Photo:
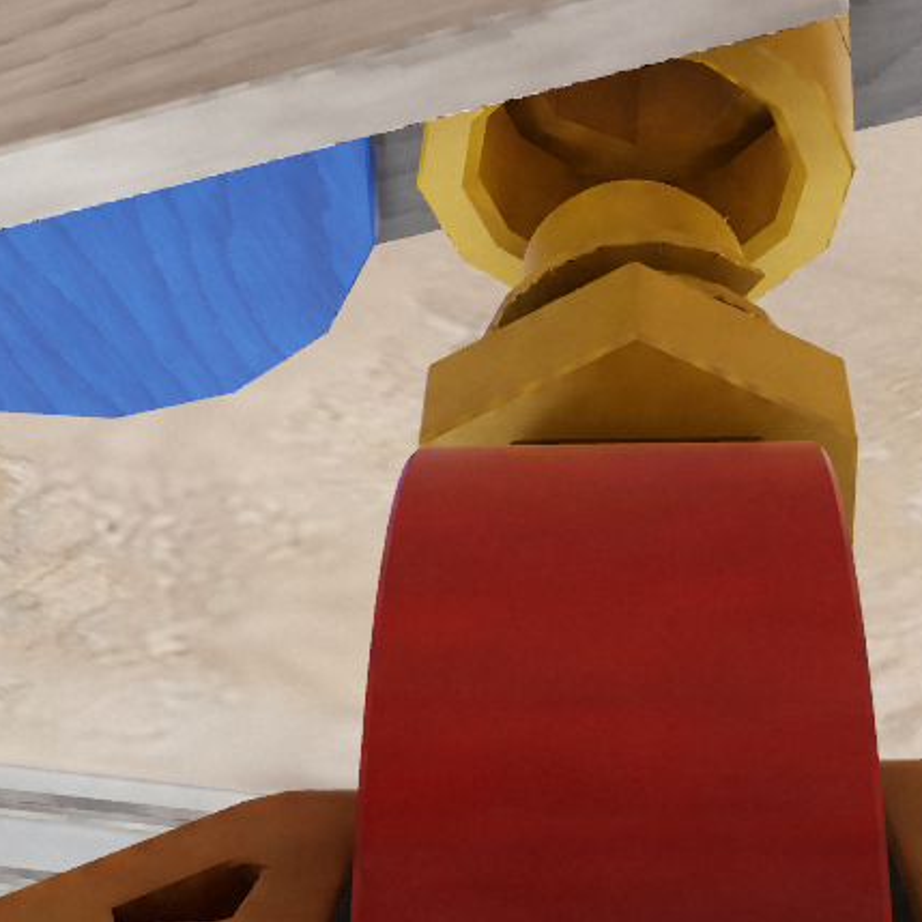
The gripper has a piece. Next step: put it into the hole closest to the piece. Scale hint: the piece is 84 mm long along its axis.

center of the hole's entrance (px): (632, 179)
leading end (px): (633, 262)
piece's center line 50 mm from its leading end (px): (645, 825)
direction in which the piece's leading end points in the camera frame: [0.01, -0.51, 0.86]
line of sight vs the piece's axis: 32.2 deg
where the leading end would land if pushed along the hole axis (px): (635, 218)

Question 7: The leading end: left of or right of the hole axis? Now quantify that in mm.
right, 0.4 mm

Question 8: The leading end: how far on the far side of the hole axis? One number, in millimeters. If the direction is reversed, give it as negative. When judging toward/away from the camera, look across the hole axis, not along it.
+3.8

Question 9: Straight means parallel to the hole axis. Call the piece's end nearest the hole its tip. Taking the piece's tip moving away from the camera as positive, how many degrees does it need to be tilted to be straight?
-14.5°

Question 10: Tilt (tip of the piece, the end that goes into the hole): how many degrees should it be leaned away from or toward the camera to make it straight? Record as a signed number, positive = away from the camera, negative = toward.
-14.5°

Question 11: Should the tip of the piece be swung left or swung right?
It should be swung right.

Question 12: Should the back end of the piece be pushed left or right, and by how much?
Left, 2.4°
